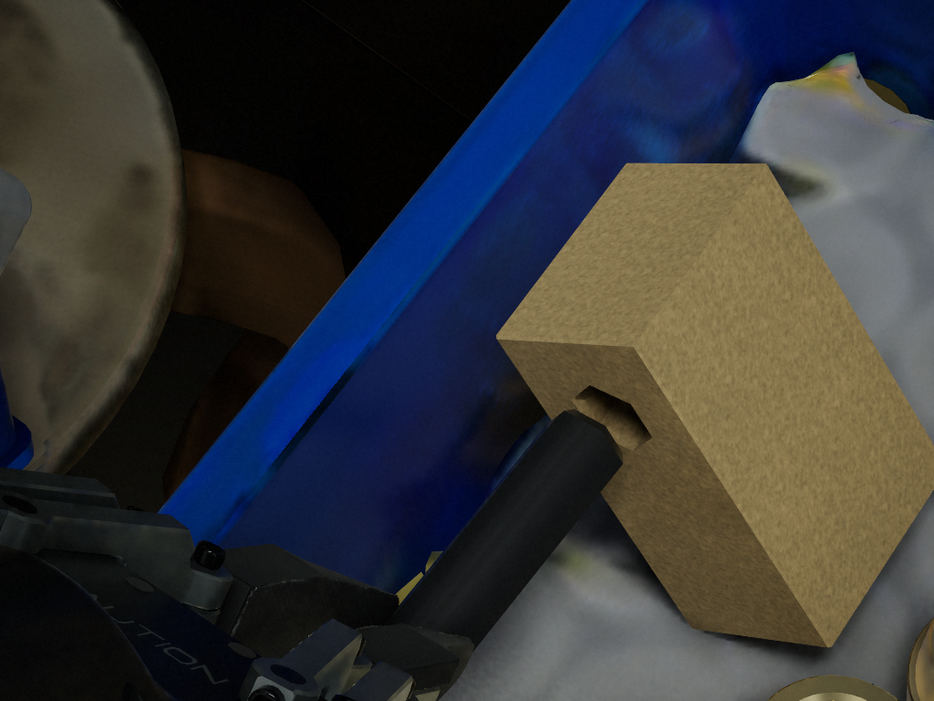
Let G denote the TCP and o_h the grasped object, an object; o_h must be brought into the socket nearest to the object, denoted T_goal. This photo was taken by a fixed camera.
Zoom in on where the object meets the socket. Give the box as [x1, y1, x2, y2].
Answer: [320, 300, 710, 690]
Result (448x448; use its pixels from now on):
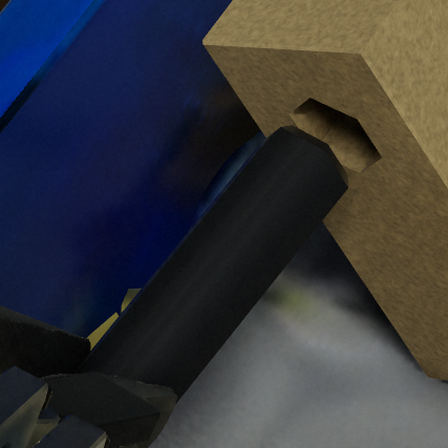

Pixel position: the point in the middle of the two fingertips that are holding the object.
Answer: x=127, y=385

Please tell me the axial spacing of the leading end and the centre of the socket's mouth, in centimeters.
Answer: 0.6 cm

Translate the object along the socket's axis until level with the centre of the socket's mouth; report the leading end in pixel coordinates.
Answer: x=331, y=129

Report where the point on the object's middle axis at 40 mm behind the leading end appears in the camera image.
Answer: x=168, y=333

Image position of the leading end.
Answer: x=312, y=155

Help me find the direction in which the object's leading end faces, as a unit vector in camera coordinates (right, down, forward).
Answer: [0.58, -0.69, 0.43]

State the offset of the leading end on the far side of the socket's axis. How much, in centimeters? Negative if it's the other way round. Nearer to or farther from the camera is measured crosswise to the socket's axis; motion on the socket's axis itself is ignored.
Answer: -0.1

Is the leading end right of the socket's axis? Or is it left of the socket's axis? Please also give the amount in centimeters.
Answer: Left, 0.1 cm

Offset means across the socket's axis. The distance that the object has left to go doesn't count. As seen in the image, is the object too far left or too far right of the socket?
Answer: Too far left

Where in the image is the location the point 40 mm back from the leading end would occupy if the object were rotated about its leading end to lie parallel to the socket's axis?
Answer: x=180, y=337

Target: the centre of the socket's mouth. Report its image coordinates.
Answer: x=335, y=135

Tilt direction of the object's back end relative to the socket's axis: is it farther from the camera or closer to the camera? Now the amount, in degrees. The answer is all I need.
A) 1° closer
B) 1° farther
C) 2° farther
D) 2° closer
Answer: C

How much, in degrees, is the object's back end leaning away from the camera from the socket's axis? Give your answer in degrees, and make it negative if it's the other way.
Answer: 2

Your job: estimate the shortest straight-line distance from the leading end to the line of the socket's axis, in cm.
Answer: 0.2 cm
